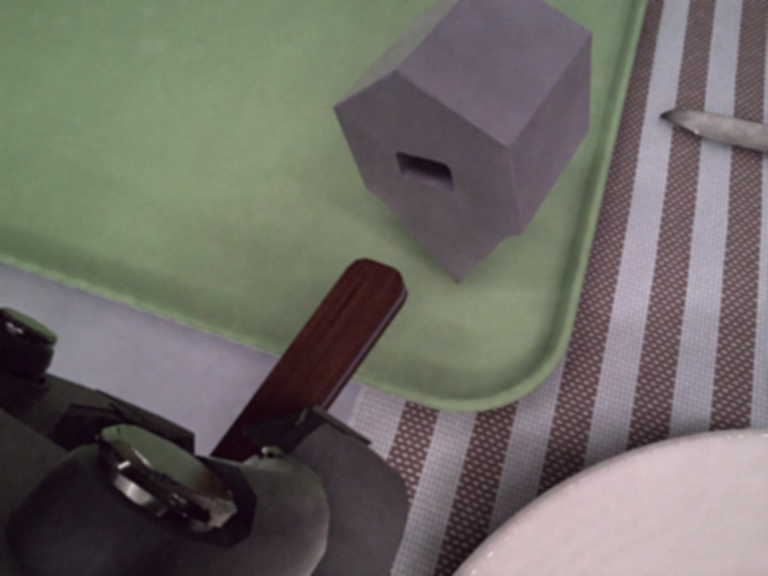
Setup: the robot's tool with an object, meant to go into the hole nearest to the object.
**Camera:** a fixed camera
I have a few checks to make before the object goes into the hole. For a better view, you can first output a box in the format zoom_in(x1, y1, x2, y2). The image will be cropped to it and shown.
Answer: zoom_in(190, 120, 570, 500)
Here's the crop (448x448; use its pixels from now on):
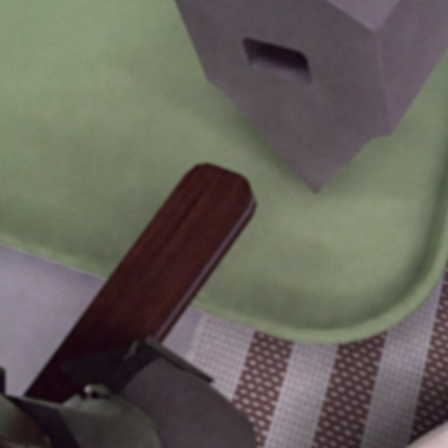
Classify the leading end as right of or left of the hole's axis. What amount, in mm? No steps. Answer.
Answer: right, 7.6 mm
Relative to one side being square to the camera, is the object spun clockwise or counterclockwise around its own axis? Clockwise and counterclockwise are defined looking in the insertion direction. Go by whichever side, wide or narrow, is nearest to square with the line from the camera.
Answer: counterclockwise
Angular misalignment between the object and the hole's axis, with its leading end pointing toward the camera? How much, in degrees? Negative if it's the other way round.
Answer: -1
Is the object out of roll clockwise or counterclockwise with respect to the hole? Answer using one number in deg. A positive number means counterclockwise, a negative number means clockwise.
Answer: 0
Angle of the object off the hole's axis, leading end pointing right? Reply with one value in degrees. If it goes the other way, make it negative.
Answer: -1
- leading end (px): [231, 177]
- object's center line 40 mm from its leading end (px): [117, 337]
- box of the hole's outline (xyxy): [243, 38, 311, 83]
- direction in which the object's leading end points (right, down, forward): [0.54, -0.76, 0.37]
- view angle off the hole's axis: 57°
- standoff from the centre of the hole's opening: 29.6 mm
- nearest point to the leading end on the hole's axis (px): [202, 155]
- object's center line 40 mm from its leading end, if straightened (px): [113, 335]
